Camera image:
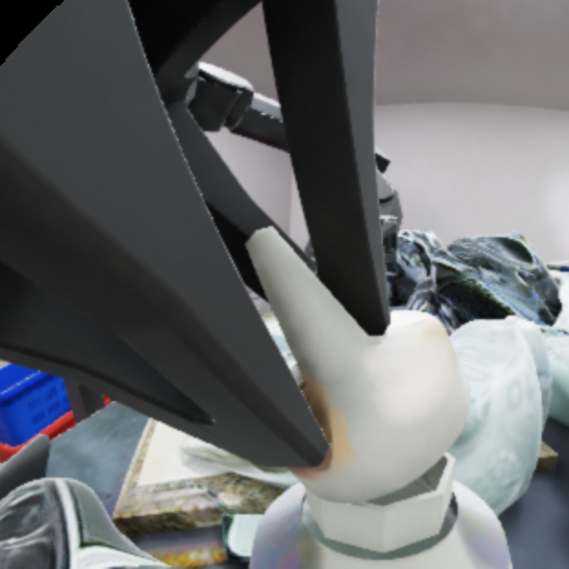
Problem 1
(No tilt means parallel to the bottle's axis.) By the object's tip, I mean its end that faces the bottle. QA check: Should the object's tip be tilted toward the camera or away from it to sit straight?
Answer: The tip should be tilted 14.0° toward the camera.
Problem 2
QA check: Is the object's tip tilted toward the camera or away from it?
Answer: The tip is tilted 14.0° away from the camera.
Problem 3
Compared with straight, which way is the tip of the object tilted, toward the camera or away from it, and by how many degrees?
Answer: Away from the camera, 14.0°
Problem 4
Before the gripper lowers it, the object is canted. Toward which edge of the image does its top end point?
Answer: Left
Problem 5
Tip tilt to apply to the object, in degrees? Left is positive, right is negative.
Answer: +27.3°
